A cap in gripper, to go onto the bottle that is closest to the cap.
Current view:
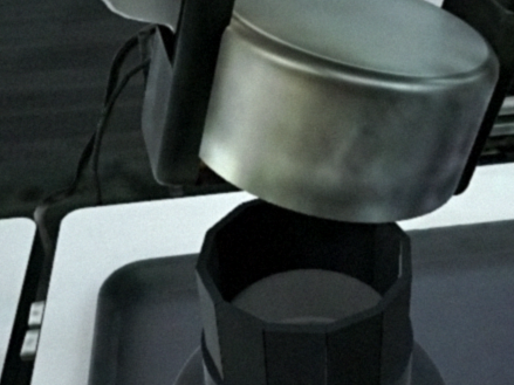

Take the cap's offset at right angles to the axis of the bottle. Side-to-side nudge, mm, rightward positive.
-3.8 mm

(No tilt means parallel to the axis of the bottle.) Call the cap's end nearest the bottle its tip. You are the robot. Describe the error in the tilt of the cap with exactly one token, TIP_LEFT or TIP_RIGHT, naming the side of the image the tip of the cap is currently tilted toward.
TIP_LEFT

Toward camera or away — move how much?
2.6 mm away from the camera.

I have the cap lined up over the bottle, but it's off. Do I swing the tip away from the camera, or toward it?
Away from the camera.

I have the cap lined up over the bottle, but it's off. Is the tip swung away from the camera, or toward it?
Toward the camera.

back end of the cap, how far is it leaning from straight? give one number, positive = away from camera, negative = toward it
+5°
